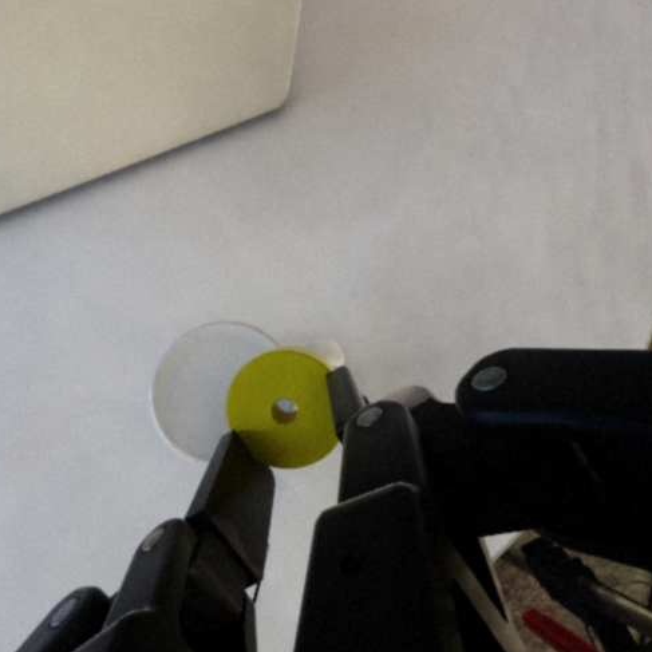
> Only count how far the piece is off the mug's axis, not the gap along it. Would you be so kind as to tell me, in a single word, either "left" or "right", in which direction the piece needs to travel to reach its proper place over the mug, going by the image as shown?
left

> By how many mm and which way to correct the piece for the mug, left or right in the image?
26 mm left

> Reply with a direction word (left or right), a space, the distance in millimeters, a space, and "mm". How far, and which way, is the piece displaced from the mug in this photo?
right 26 mm

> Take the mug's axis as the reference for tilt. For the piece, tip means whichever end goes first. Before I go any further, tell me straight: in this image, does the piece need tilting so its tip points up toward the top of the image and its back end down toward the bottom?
No

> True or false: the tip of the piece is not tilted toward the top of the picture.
False

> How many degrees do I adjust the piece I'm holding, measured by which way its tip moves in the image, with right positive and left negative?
-9°

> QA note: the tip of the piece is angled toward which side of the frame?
Right

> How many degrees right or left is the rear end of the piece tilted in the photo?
9° left.

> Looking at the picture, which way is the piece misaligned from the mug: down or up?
Down

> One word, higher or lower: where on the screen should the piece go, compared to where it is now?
higher

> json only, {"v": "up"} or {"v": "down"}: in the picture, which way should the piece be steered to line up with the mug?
{"v": "up"}
